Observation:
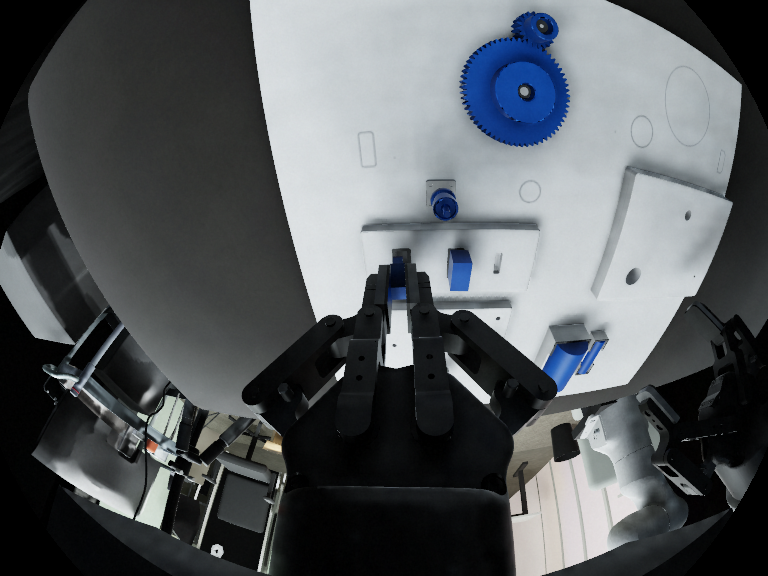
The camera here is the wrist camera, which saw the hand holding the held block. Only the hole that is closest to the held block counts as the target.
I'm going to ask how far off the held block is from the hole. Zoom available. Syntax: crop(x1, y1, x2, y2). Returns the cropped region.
crop(350, 230, 450, 330)
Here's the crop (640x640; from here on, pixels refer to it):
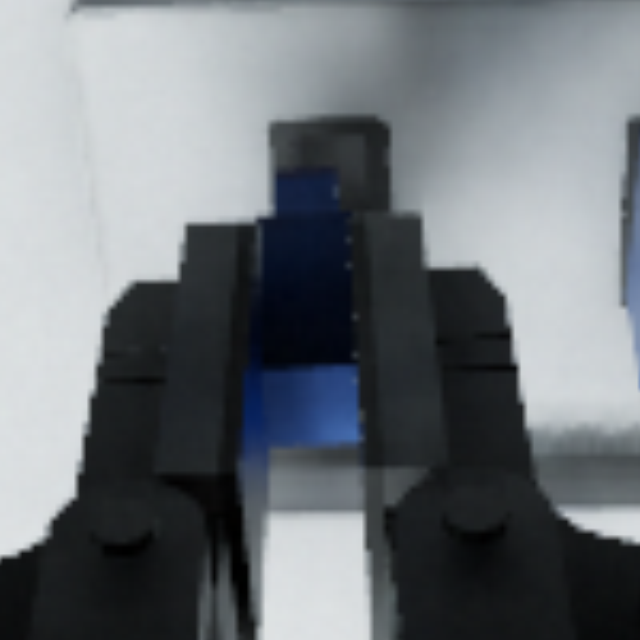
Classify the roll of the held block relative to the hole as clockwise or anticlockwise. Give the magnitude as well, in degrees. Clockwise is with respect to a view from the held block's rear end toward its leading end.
0 deg
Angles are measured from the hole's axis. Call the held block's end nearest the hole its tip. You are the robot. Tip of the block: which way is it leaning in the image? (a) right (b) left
b
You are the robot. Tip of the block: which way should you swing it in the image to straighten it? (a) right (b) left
a
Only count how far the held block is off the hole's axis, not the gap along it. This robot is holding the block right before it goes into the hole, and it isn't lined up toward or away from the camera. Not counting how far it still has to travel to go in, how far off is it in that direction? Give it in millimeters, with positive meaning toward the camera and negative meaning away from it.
-1.8 mm
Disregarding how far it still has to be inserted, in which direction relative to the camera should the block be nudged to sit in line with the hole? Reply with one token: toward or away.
toward
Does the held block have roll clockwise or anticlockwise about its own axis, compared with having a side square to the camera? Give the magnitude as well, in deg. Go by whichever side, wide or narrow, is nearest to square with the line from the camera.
3 deg anticlockwise
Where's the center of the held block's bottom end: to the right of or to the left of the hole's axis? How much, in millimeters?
2.1 mm left
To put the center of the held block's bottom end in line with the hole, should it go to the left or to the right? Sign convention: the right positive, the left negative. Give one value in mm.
2.1
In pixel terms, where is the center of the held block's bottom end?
[310, 240]
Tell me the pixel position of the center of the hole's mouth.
[332, 217]
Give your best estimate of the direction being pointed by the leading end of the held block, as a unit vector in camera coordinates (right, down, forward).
[0.04, -0.64, 0.76]
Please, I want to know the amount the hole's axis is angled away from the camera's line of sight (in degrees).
33
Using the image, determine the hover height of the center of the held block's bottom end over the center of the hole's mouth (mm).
1.8
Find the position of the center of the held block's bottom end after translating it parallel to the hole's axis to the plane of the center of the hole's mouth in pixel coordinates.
[311, 230]
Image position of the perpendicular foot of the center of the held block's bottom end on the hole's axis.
[332, 227]
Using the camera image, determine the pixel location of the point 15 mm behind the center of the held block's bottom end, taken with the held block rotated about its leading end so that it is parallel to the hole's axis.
[304, 326]
